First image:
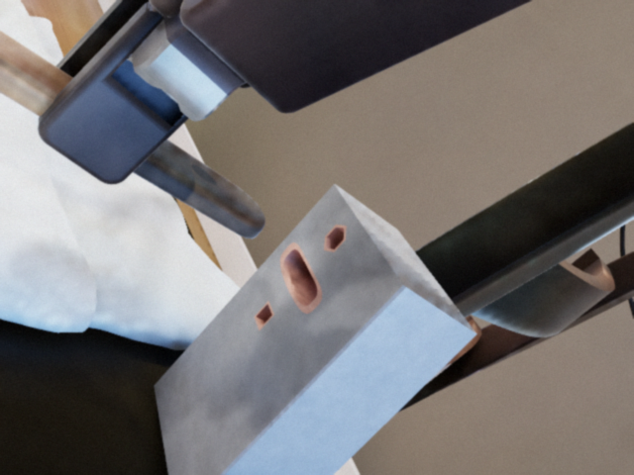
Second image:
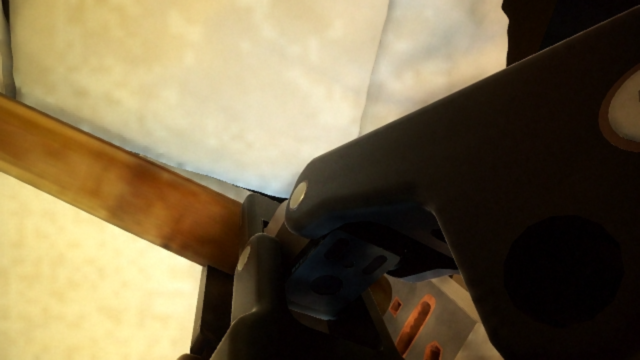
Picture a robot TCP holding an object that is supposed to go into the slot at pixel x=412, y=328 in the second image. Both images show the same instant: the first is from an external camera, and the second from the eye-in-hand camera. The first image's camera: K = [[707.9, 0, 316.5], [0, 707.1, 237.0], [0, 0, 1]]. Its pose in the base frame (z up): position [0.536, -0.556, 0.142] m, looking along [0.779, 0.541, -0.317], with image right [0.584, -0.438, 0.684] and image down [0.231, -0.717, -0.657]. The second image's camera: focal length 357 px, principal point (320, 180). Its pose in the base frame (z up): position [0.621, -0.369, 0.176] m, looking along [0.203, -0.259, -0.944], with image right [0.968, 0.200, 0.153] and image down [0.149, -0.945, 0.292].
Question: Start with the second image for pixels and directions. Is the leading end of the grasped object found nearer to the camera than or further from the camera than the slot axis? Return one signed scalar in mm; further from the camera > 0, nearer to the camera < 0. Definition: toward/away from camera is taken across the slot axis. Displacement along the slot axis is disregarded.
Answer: -7.0

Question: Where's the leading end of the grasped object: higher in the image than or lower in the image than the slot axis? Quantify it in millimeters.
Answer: higher, 2.3 mm

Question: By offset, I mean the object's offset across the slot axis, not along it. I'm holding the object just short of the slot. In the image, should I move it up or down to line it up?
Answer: down

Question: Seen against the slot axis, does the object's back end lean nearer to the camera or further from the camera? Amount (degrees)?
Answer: 0°
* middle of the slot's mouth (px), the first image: (298, 277)
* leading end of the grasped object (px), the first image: (255, 221)
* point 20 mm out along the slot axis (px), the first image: (246, 246)
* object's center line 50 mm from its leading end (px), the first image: (95, 122)
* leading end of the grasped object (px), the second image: (382, 308)
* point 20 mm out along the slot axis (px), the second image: (370, 309)
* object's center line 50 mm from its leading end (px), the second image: (257, 250)
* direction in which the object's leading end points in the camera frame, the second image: [0.84, 0.46, 0.27]
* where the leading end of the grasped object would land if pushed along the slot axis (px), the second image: (425, 327)
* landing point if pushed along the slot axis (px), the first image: (307, 254)
